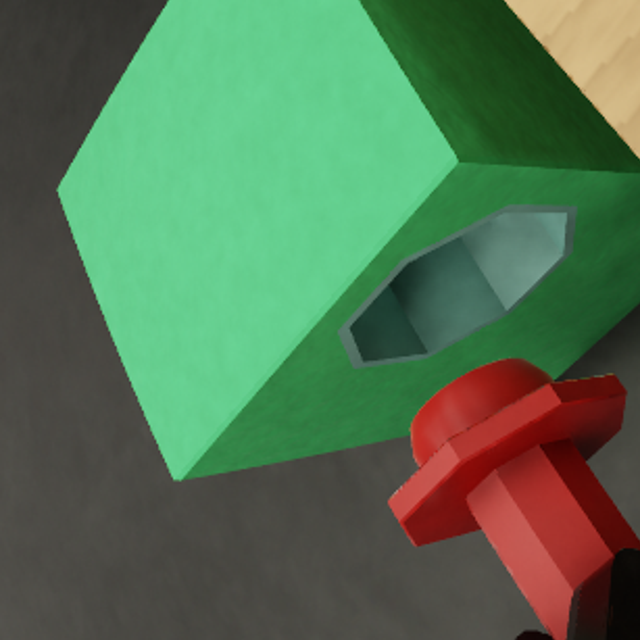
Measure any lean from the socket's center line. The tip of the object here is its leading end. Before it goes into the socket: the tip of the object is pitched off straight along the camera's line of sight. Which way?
Away from the lens
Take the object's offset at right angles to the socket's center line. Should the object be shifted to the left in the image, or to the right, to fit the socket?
It should be shifted to the right.
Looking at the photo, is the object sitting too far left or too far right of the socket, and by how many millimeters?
Too far left, 5.9 mm
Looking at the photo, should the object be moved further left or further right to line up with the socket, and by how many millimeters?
Further right, 5.9 mm
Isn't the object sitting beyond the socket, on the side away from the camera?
No
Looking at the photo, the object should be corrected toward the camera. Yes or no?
No
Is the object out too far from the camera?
No
